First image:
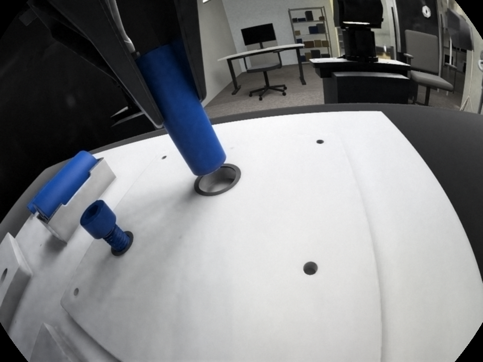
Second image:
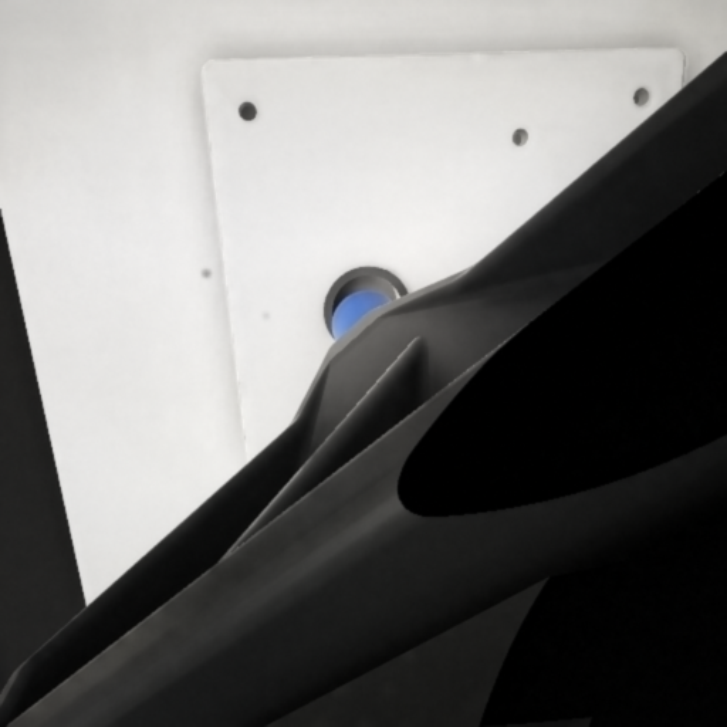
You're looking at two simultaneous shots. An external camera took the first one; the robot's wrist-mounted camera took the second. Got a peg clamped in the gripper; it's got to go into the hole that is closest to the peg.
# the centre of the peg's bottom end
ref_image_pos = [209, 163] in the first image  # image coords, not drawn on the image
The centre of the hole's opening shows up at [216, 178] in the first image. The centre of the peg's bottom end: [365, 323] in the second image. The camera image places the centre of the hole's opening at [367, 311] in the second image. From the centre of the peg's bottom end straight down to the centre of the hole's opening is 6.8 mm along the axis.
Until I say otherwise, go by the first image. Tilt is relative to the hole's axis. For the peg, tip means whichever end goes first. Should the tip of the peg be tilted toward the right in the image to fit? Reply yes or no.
no
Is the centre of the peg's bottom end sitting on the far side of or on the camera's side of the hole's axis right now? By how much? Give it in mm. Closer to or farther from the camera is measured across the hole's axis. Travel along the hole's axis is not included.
Far side, 2.2 mm
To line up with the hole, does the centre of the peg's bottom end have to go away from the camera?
No
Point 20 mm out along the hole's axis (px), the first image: [200, 137]
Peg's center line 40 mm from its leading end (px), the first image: [161, 75]
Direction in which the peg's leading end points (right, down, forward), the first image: [0.34, 0.72, 0.61]
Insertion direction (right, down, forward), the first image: [0.24, 0.75, 0.62]
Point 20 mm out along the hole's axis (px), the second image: [381, 327]
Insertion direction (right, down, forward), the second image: [-0.13, -0.26, 0.96]
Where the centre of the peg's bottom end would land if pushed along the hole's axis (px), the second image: [362, 318]
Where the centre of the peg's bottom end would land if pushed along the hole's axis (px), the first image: [214, 176]
